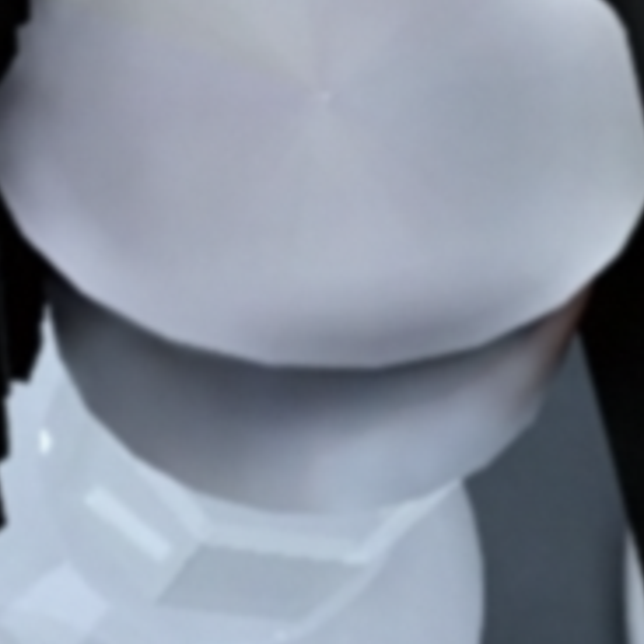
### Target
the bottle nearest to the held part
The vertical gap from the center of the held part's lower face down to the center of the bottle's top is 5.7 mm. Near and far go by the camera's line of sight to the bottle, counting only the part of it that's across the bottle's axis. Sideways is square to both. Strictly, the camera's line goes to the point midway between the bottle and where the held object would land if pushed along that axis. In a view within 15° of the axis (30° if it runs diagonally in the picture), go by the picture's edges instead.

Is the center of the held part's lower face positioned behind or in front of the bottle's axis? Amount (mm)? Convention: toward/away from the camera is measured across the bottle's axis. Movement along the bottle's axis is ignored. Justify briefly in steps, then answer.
Lower end at [312, 281], bottle at [291, 368]
Gap along the axis ≈ 5.7 mm
Pushed straight on, it lands at [284, 325]
Its miss has a component of 32.6 px away from the viewer
Scale that way ≈ 13.4 px/mm
Offset = 32.6 / 13.4 = 2.4 mm
=> 2.4 mm behind

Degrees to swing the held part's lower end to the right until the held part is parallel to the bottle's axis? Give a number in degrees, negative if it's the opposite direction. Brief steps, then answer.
Lower end at [312, 281]
10 mm back along its center line: [318, 169]
If it were straight, that would be at [369, 190]
The difference has a component of 54.0 px to the left
At about 18.49 px/mm, that's 54.0 / 18.49 = 2.9 mm
Its upper end leans asin(2.9 / 10) = 17° that way, so its lower end points to the right
=> -17

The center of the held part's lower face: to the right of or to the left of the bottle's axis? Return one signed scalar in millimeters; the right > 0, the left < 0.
-1.8
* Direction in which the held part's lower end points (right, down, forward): [0.00, 0.67, 0.74]
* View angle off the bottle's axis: 32°
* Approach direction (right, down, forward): [-0.27, 0.56, 0.79]
